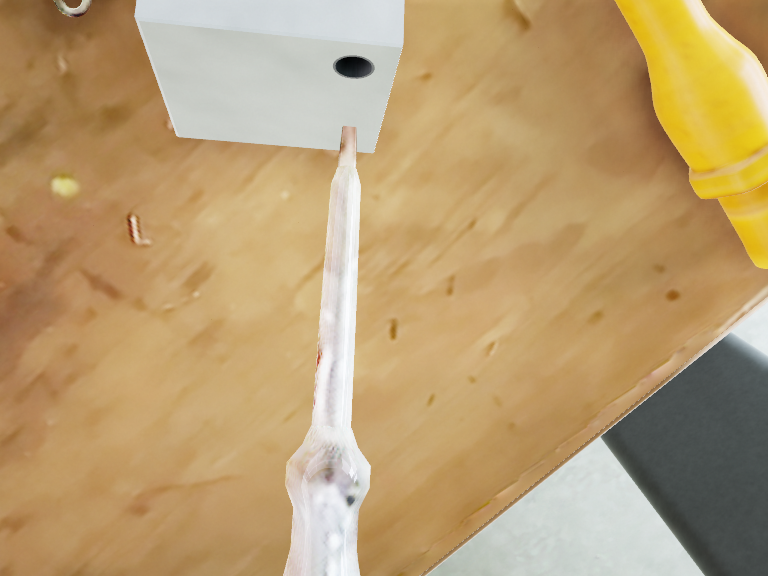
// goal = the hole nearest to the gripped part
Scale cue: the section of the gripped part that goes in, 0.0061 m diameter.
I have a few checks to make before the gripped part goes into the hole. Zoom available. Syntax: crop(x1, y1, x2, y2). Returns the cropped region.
crop(230, 50, 490, 310)
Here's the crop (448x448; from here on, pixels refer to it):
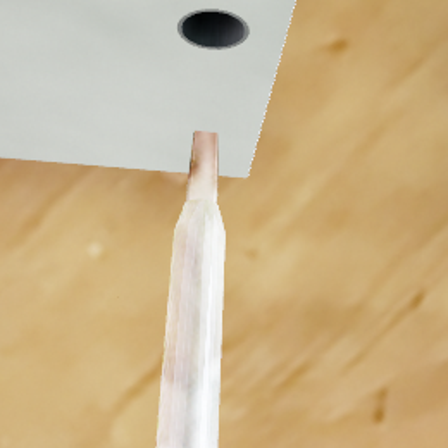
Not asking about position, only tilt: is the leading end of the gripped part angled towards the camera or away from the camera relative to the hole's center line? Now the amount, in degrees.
0 degrees
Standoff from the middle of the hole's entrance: 9.0 mm
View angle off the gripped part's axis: 63 degrees
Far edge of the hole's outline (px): (212, 47)
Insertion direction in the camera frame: [0.03, -0.97, 0.24]
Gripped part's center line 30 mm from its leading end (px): (189, 403)
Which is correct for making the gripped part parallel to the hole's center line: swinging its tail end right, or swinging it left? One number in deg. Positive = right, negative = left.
1
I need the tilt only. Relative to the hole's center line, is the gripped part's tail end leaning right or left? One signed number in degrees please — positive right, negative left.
-1
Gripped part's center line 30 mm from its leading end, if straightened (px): (193, 403)
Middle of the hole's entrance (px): (213, 29)
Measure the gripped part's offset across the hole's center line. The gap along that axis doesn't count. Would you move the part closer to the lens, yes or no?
Yes
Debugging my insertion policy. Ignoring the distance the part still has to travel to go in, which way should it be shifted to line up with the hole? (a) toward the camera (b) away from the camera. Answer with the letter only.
a
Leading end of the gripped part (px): (205, 132)
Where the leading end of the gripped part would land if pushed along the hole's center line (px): (209, 57)
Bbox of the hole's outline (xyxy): [181, 11, 245, 47]
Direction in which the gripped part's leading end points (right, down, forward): [0.04, -0.97, 0.24]
